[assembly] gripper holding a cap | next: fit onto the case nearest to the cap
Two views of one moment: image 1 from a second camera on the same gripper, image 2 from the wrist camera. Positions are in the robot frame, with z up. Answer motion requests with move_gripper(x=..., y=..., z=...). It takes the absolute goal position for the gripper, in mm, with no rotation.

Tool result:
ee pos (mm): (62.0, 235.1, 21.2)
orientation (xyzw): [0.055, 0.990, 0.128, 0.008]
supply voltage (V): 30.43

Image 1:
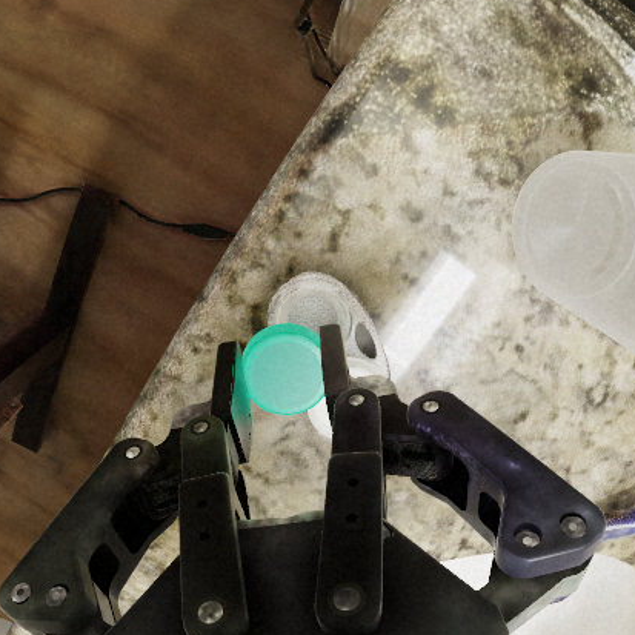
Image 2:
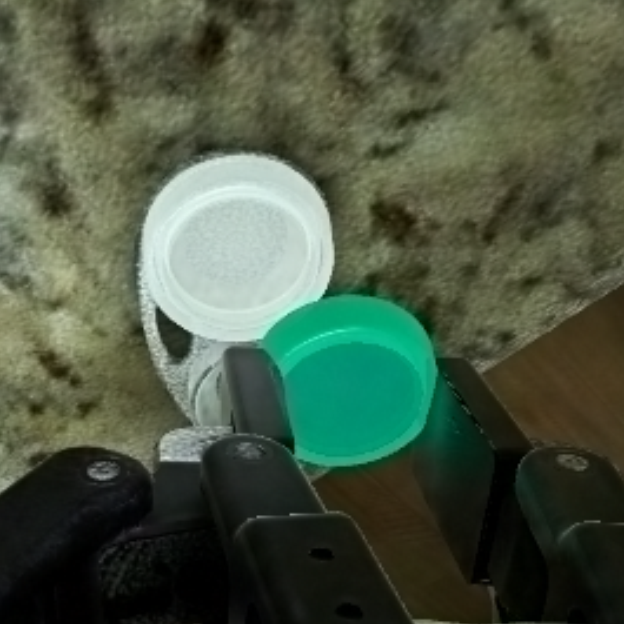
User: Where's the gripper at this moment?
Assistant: (62.0, 235.1, 21.2)
